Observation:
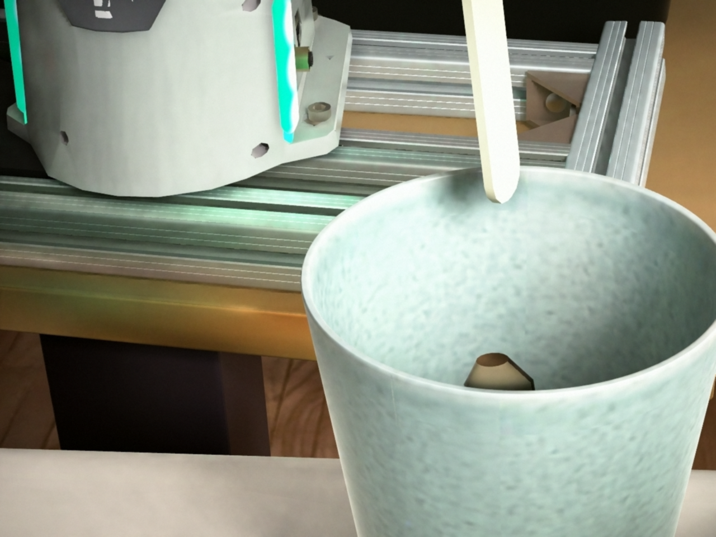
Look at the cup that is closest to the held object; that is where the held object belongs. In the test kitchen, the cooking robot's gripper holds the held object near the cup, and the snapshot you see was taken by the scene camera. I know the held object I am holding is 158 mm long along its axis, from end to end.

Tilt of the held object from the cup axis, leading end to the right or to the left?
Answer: Right
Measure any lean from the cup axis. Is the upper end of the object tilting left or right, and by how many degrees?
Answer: Left, 6 degrees
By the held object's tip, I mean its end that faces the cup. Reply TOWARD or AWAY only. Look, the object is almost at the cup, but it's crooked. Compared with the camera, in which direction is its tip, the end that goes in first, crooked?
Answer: TOWARD
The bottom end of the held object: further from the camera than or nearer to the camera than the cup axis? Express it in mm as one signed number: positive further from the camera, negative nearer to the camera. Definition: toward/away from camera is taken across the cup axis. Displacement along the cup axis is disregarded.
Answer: 26.1
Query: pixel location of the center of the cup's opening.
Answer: [515, 267]
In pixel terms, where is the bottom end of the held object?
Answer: [505, 198]
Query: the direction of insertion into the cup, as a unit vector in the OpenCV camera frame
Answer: [0.04, 0.85, 0.52]
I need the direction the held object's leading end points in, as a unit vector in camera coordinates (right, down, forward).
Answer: [0.14, 0.88, 0.46]
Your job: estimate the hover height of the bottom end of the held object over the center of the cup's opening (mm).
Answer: 1.7
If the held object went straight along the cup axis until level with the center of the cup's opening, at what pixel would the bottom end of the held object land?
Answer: [505, 205]
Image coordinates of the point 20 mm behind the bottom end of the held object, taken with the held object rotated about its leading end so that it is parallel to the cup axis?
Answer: [505, 116]
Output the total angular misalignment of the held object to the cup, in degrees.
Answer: 7
